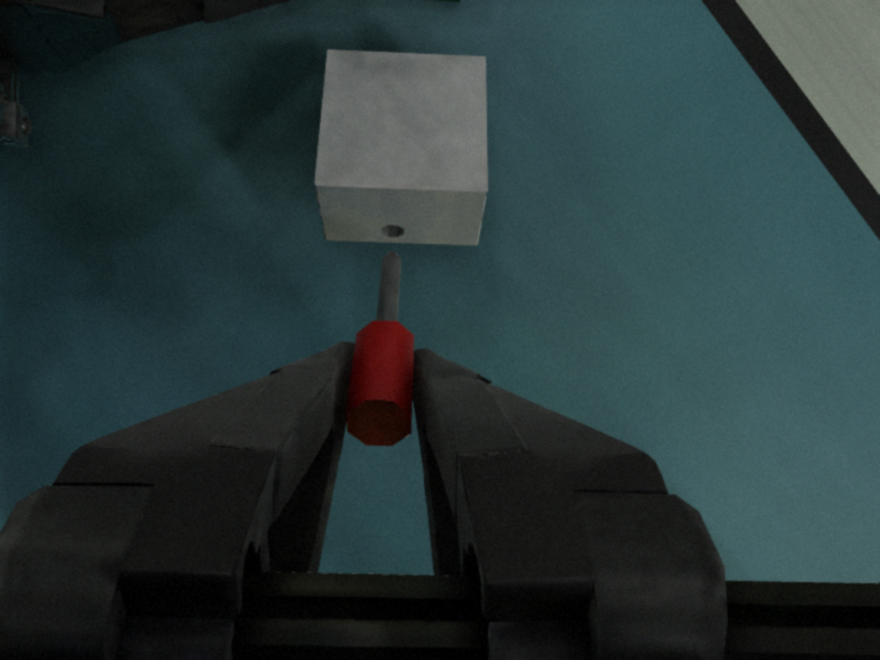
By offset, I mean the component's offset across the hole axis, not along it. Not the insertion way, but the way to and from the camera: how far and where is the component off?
6.9 mm too close to the camera

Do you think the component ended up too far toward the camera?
Yes

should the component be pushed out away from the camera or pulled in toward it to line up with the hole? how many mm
pushed out away from the camera, 6.9 mm

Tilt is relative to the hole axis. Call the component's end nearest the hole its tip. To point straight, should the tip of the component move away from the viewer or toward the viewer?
toward
